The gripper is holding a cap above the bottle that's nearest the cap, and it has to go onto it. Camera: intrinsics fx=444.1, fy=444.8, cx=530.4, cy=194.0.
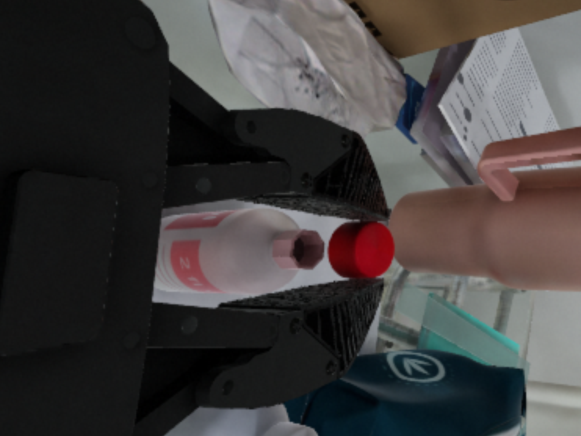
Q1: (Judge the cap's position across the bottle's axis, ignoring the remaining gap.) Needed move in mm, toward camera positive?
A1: -2 mm

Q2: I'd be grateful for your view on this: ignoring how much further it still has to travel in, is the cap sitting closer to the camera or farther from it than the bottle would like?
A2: closer
